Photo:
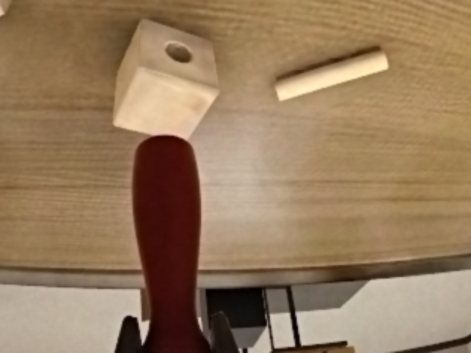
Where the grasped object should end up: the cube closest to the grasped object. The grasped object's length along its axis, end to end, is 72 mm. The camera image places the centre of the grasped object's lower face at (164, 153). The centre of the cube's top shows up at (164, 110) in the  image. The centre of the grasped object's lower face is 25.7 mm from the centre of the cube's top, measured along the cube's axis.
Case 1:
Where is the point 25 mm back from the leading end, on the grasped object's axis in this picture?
(167, 227)
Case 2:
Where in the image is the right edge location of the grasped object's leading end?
(194, 152)
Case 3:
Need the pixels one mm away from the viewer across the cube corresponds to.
2.0
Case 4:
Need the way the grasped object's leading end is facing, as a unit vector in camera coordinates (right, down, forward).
[-0.10, -0.79, 0.60]
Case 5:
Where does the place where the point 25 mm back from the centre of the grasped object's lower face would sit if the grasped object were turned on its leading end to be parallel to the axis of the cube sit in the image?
(166, 228)
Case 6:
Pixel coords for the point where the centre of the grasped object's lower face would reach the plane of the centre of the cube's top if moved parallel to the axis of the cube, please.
(163, 93)
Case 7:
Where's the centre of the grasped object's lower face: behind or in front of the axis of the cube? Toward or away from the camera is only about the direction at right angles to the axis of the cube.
In front
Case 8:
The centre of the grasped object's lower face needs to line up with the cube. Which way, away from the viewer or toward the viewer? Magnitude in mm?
8 mm away
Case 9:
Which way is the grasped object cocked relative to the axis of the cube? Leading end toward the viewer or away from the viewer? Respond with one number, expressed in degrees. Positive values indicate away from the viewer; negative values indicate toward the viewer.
1
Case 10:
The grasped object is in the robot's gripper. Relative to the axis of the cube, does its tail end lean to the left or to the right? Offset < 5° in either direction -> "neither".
neither
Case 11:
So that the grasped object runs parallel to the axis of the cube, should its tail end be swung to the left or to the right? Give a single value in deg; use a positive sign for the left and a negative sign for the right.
1
